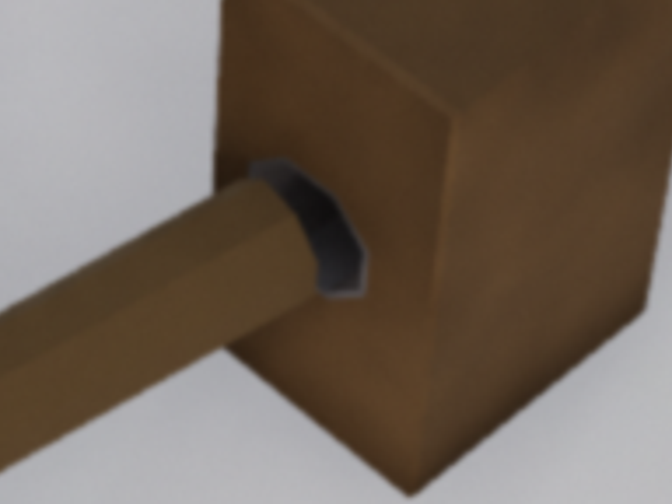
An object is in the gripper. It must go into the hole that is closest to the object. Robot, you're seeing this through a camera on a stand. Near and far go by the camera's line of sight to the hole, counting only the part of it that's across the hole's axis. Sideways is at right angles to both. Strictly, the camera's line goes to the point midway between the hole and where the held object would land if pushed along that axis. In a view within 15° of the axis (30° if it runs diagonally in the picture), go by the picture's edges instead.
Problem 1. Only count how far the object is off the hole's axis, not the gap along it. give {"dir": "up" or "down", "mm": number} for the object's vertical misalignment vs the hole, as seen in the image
{"dir": "up", "mm": 0.7}
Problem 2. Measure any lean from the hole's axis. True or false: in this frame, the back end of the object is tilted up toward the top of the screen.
True
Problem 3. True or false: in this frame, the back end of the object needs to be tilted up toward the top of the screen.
False
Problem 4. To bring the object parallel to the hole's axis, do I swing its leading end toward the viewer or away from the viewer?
Away
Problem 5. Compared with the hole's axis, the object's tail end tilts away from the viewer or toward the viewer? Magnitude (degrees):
5.8° away
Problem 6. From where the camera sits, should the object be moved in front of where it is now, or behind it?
behind
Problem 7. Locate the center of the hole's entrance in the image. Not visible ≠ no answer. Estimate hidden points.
(307, 228)
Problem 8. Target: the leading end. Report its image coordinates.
(277, 236)
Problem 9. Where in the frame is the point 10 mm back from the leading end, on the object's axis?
(153, 306)
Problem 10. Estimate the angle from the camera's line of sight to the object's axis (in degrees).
67.8
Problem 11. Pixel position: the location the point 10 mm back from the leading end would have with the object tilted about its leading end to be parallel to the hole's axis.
(169, 318)
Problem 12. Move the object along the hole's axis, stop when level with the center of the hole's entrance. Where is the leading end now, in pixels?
(308, 213)
